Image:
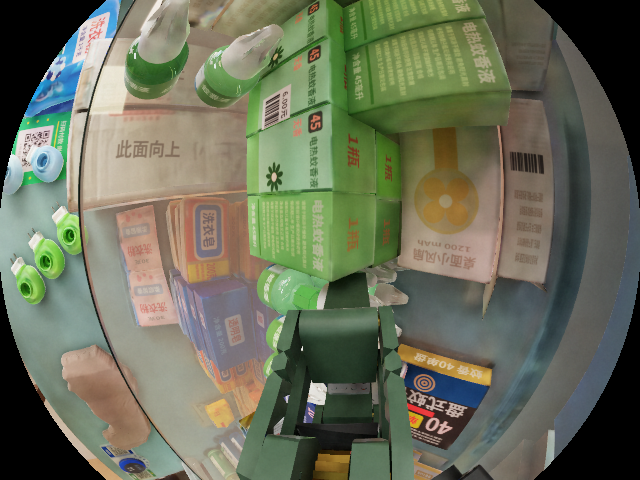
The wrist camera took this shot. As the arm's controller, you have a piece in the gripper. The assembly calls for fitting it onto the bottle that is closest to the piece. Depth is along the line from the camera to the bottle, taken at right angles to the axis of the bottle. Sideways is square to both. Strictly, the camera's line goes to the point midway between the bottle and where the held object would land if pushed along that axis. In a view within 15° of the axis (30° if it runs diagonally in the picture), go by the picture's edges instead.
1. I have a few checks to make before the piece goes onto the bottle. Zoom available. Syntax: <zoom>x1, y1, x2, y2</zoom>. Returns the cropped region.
<zoom>280, 270, 380, 370</zoom>
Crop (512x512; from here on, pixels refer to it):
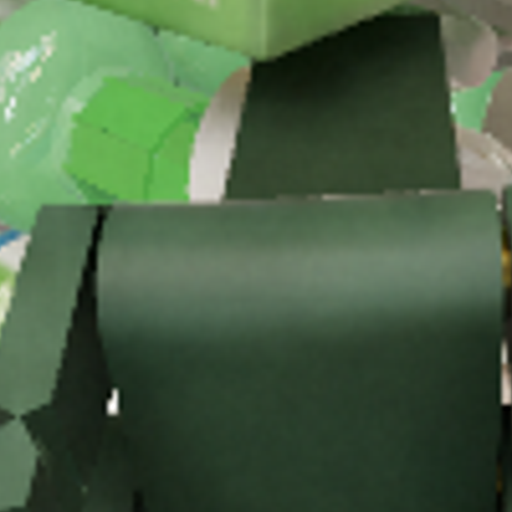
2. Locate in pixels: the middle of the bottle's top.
[194, 171]
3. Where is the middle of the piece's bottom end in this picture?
[237, 159]
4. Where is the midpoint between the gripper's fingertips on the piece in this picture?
[359, 160]
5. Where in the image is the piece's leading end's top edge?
[261, 67]
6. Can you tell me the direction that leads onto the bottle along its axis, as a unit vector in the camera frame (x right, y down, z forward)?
[-0.73, -0.12, 0.68]
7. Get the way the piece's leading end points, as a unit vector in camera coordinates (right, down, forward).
[-0.86, -0.05, 0.51]
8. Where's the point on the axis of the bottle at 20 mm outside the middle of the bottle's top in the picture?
[304, 216]
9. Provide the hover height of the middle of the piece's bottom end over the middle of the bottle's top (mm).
6.4 mm
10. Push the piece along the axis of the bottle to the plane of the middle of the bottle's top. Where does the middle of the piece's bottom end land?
[204, 146]
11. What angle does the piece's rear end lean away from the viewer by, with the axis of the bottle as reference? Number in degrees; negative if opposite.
9
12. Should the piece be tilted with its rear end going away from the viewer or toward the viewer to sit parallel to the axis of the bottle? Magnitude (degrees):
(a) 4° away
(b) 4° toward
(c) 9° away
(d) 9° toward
d
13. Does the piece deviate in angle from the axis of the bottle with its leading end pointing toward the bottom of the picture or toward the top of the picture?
Down
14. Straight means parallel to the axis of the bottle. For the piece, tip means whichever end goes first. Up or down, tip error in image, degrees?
Down 9°
